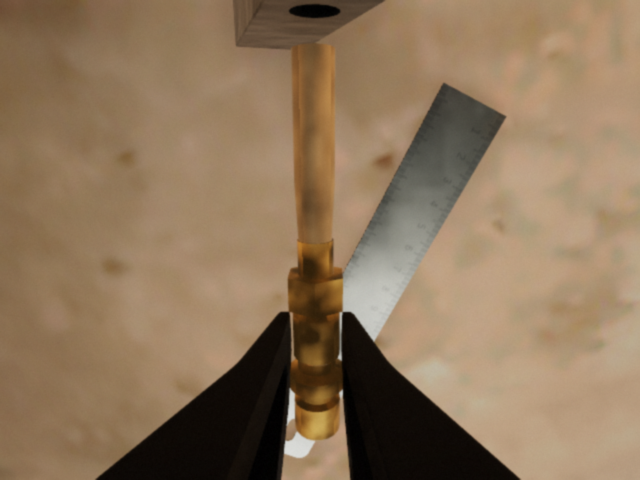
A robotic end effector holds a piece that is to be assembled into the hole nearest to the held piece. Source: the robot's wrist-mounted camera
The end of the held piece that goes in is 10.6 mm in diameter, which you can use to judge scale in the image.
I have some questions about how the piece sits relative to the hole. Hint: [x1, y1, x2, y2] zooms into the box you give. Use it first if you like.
[180, 0, 440, 260]
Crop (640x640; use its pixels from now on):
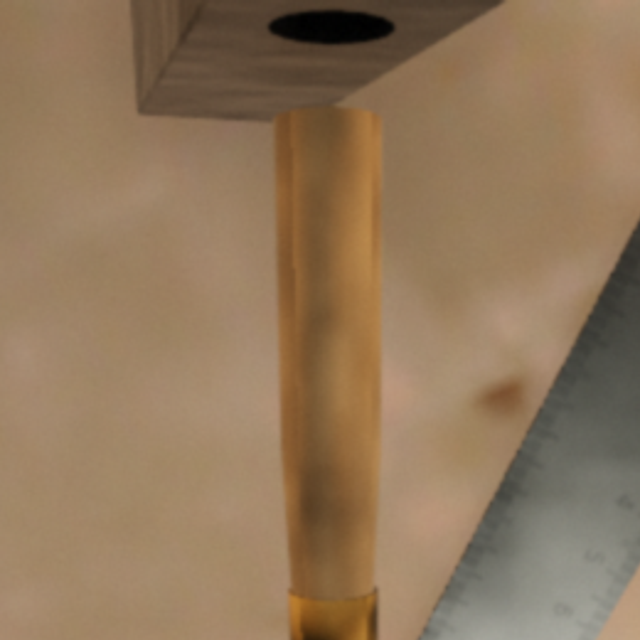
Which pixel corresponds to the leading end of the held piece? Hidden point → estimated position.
(327, 120)
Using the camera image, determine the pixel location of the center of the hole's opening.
(331, 28)
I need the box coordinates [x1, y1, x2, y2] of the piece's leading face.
[273, 106, 381, 132]
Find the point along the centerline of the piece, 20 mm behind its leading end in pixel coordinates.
(330, 332)
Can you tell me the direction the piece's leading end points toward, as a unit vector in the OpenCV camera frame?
[-0.01, -0.97, -0.25]
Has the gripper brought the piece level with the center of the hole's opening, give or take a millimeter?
no
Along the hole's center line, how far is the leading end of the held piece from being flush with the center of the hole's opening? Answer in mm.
7.3 mm
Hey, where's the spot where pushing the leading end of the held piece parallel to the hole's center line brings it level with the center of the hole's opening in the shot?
(327, 36)
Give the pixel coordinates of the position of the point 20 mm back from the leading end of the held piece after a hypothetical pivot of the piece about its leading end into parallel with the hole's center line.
(328, 331)
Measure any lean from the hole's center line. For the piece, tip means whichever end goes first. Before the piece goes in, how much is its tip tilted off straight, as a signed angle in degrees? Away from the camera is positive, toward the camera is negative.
+3.6°
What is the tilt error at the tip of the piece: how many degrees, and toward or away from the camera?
3.6° away from the camera
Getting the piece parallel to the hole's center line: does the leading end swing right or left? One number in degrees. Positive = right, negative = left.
0.6
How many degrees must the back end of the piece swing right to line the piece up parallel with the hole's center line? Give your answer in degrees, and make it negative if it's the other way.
-0.6
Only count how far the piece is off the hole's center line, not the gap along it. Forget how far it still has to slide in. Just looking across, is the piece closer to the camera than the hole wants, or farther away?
farther away
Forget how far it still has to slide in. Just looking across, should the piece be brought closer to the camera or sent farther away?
closer
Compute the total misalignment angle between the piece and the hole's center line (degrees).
3.7
